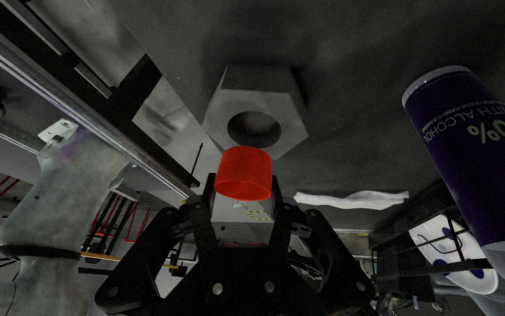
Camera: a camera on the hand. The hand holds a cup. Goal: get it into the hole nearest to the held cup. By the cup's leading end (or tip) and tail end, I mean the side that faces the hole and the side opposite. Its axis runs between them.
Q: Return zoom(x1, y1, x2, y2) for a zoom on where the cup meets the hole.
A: zoom(190, 80, 320, 210)
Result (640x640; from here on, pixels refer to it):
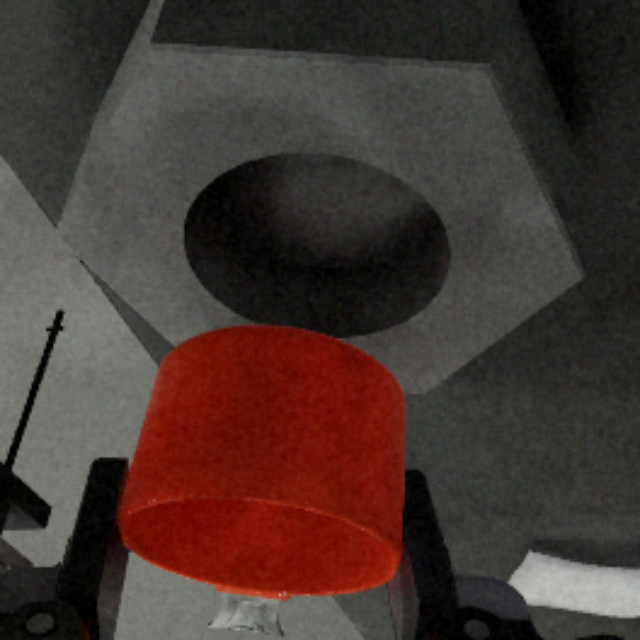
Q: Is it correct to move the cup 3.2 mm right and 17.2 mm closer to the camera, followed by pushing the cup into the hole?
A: Not yet. Swing the cup's tail end 4 degrees closer to the camera, pivoting on its leading end. Then make that move, and guide it straight in.
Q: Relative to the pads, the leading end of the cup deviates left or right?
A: Right
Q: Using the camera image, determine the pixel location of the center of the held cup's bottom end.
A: (282,387)
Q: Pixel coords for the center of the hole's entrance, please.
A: (315,256)
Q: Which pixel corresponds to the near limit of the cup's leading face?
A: (289,321)
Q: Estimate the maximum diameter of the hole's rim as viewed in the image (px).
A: 268 px
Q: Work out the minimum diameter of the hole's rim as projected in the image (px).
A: 183 px
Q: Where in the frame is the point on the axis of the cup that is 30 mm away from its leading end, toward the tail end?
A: (262,526)
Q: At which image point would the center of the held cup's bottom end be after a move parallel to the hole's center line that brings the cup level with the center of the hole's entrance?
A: (293,307)
